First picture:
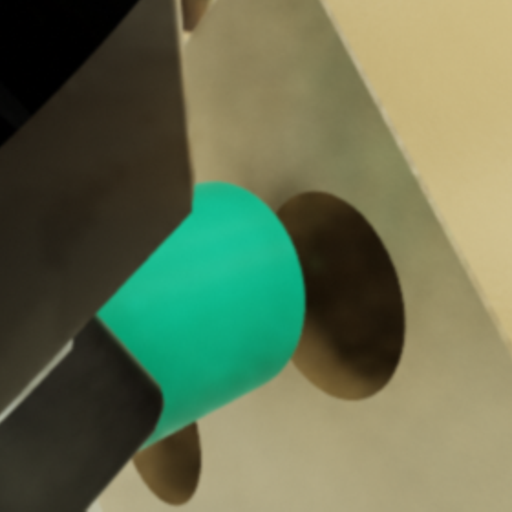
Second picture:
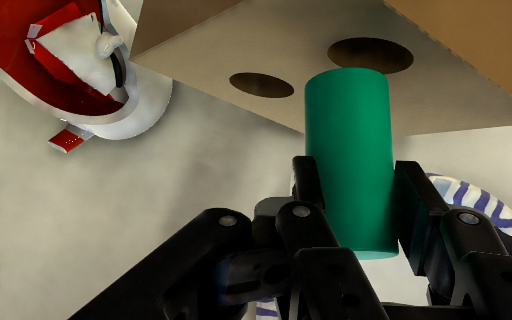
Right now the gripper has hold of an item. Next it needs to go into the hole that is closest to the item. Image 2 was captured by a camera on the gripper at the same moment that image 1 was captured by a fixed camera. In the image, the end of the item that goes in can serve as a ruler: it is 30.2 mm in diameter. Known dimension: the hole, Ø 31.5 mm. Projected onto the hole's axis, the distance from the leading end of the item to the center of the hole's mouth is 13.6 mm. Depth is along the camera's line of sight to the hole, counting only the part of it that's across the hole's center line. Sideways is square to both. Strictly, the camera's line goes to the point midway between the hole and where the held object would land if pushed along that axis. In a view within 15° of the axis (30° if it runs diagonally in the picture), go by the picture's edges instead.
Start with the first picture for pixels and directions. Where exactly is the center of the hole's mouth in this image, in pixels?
(327, 294)

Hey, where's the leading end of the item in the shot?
(224, 283)

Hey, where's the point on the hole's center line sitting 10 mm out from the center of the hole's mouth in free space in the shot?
(274, 314)

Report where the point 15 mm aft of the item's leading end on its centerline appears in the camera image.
(139, 315)

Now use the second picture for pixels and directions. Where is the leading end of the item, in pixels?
(345, 85)

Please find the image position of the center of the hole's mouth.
(369, 57)

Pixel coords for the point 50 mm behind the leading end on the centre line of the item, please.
(351, 222)

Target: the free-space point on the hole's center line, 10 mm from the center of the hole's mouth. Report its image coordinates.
(365, 82)

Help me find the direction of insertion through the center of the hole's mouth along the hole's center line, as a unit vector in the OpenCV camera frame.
[0.18, -0.96, 0.20]

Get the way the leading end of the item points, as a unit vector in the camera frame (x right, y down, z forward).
[0.01, -0.96, 0.29]

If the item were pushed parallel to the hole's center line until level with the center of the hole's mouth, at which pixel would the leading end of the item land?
(351, 51)

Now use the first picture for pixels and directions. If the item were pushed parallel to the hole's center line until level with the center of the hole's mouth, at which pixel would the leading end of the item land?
(297, 260)

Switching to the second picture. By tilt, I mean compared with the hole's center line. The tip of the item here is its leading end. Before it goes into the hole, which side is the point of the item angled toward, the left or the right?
It's angled toward the left.

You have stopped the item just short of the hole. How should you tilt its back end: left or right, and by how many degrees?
Left, 10.5°

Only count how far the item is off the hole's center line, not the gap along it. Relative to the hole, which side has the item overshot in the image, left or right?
Left

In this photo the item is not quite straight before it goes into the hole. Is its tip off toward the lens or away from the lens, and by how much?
Away from the lens, 4.2°

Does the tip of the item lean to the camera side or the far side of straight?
It leans to the far side, by 4.2°.

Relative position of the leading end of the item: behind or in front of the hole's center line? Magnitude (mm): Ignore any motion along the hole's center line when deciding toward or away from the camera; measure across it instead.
in front, 3.2 mm
